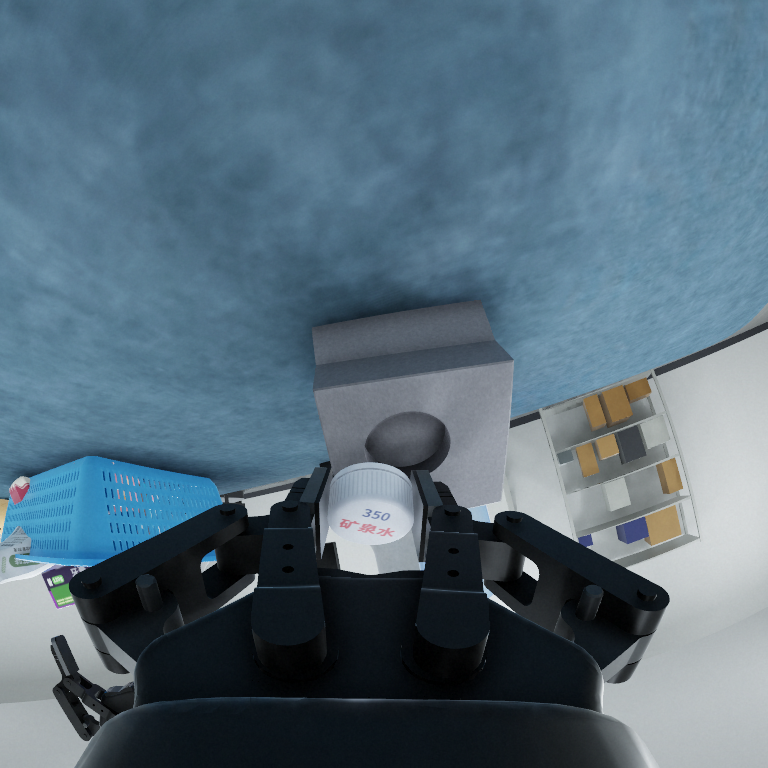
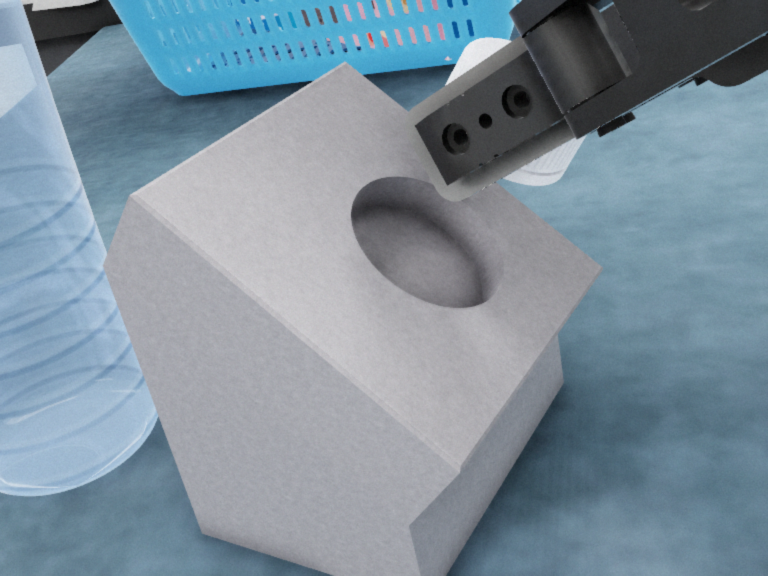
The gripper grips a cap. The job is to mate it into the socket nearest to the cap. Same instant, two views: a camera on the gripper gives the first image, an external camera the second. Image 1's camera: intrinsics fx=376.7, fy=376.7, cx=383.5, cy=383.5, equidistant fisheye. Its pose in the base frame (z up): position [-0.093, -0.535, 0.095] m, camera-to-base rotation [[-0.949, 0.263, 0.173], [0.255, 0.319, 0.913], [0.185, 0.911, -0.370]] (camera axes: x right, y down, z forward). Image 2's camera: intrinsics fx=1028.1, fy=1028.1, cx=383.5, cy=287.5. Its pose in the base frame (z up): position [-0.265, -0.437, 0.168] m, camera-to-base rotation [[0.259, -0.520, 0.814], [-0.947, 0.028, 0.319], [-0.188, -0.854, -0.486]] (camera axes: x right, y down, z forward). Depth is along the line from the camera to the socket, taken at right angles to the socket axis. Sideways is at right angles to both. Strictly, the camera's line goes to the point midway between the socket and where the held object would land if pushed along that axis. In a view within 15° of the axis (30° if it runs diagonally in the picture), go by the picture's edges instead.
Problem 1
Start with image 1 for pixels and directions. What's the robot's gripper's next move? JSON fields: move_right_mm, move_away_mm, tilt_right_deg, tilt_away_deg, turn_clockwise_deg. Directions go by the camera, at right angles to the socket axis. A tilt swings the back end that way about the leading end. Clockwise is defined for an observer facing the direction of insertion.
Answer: {"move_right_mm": 18.4, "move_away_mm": -1.7, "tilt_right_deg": 6, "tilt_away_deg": -5, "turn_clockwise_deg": 0}

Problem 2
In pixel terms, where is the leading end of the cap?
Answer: (371, 490)

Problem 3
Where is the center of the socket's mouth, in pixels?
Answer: (408, 448)

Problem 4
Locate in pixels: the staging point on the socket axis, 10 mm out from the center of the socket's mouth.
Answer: (411, 462)

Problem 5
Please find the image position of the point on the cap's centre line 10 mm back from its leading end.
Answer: (370, 509)

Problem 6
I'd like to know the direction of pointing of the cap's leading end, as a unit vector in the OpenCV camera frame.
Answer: [-0.01, -0.56, 0.83]

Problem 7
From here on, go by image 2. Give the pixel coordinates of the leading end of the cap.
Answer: (498, 139)

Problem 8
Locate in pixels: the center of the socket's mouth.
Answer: (429, 239)

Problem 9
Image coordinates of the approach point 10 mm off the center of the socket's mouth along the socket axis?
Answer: (449, 210)

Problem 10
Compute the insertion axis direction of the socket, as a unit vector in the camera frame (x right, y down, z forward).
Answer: [-0.42, 0.61, 0.67]

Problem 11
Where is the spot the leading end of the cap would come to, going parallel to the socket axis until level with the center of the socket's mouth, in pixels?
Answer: (456, 199)

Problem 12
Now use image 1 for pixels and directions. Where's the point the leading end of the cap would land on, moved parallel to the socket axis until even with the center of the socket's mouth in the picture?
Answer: (367, 458)
